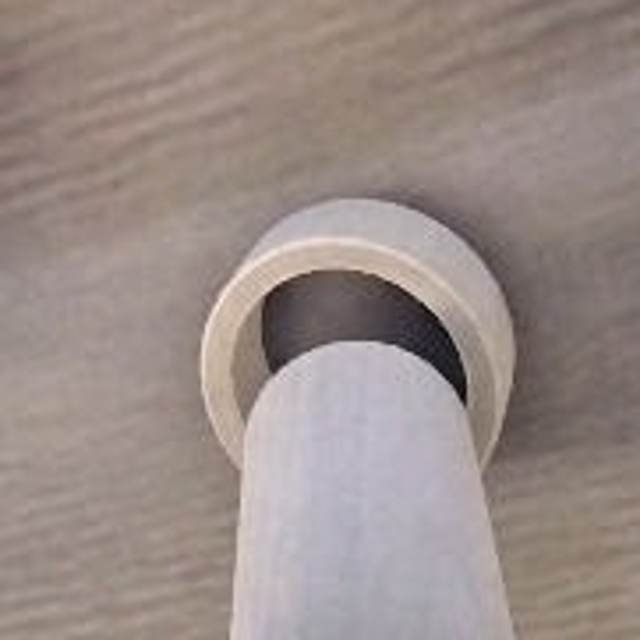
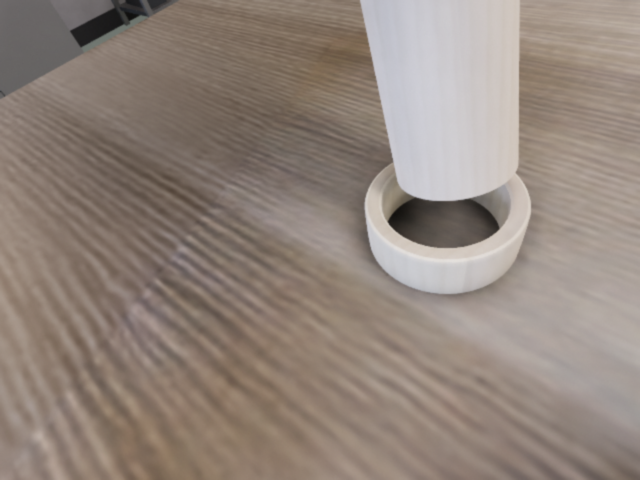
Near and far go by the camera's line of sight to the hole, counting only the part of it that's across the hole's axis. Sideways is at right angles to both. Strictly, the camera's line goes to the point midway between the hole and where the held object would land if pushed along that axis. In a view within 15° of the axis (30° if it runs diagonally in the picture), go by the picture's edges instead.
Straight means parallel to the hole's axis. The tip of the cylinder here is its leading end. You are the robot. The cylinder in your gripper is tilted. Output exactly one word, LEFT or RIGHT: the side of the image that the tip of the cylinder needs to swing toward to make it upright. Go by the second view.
LEFT

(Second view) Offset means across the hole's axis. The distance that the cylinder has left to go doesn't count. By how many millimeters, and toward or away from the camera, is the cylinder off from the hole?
5.8 mm away from the camera.

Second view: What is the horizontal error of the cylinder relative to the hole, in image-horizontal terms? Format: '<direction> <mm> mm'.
right 2.1 mm

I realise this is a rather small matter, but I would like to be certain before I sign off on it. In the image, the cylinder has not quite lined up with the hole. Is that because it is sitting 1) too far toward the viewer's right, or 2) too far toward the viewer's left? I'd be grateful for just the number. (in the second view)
1

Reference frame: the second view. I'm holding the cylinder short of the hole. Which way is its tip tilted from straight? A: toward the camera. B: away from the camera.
A
